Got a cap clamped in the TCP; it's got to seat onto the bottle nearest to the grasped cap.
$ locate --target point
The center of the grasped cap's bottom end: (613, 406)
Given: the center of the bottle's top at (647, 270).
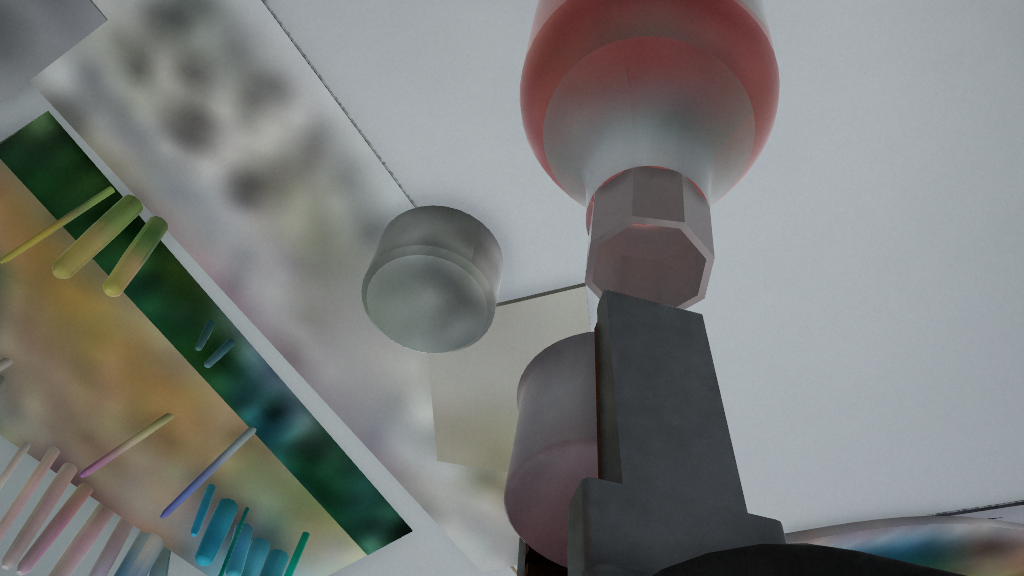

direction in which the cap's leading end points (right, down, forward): [0.14, -0.59, 0.79]
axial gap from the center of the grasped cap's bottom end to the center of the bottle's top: 32.4 mm
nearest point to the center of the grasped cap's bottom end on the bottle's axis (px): (647, 388)
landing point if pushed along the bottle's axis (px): (618, 288)

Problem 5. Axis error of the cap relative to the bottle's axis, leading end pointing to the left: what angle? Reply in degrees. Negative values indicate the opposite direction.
-1

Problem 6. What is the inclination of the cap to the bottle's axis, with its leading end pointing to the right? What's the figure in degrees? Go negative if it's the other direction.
1

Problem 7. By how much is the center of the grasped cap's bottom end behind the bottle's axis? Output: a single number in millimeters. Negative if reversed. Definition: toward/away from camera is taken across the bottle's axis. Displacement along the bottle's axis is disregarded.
4.2

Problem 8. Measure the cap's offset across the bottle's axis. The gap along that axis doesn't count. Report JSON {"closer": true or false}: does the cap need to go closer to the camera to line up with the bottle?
{"closer": true}

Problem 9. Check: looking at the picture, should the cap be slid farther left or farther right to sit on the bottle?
Farther right

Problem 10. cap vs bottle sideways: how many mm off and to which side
5.3 mm, left
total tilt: 1°
